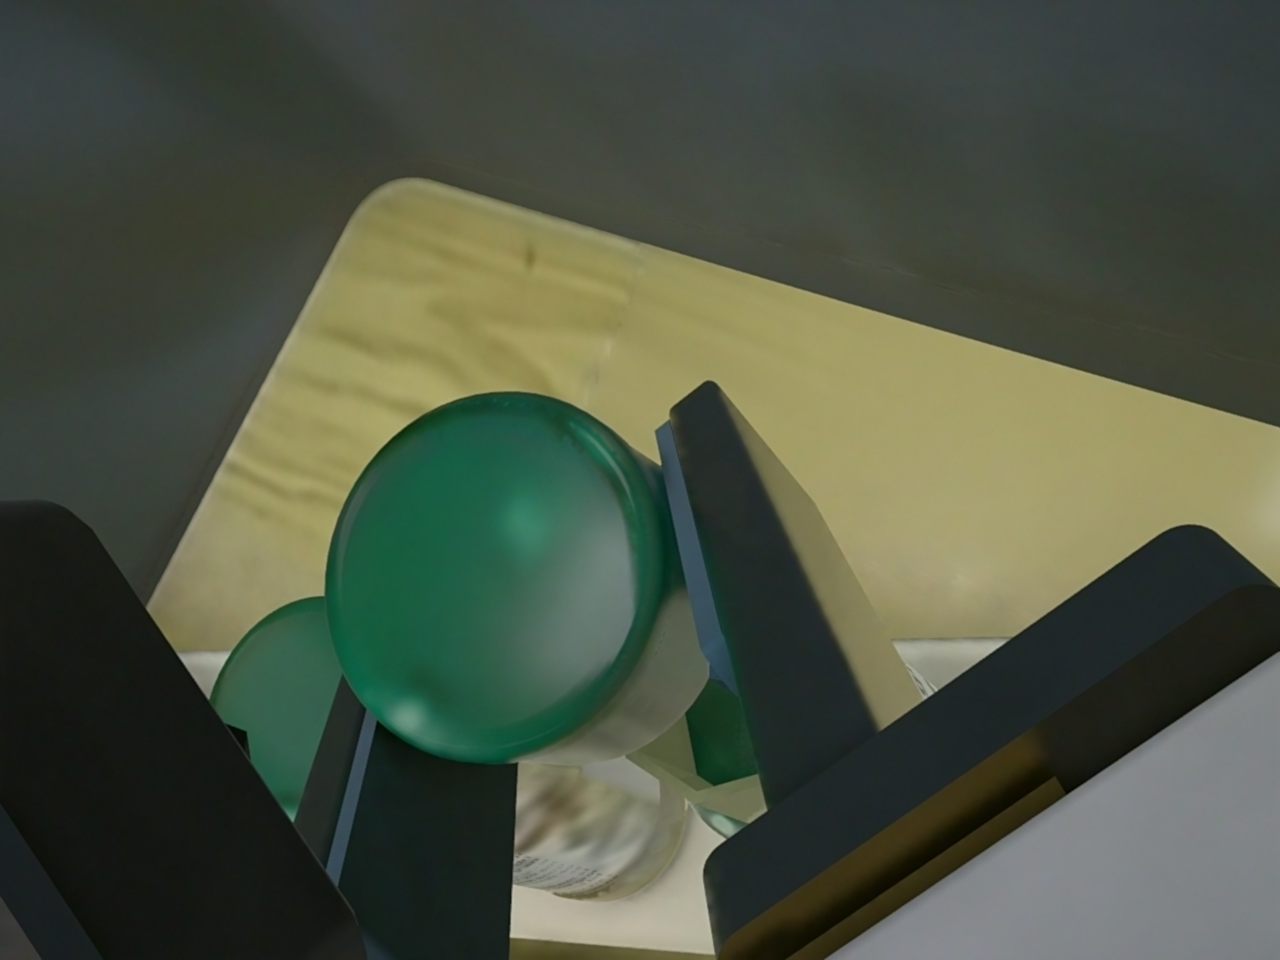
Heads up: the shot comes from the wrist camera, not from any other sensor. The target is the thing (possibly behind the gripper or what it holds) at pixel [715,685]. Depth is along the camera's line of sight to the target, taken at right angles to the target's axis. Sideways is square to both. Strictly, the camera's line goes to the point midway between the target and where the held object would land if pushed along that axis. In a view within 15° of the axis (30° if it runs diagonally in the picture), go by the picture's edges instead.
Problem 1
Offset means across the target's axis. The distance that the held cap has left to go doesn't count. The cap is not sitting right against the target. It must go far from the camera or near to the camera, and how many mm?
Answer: Near to the camera, by 5 mm.
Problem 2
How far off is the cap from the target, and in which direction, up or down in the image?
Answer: 1 mm up
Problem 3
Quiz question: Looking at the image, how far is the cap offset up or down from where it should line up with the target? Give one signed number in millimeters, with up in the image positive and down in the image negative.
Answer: +1 mm
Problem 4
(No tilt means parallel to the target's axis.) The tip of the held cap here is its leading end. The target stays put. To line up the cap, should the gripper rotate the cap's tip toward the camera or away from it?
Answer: Rotate the tip 8° toward the camera.
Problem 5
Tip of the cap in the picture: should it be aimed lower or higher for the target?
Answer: lower
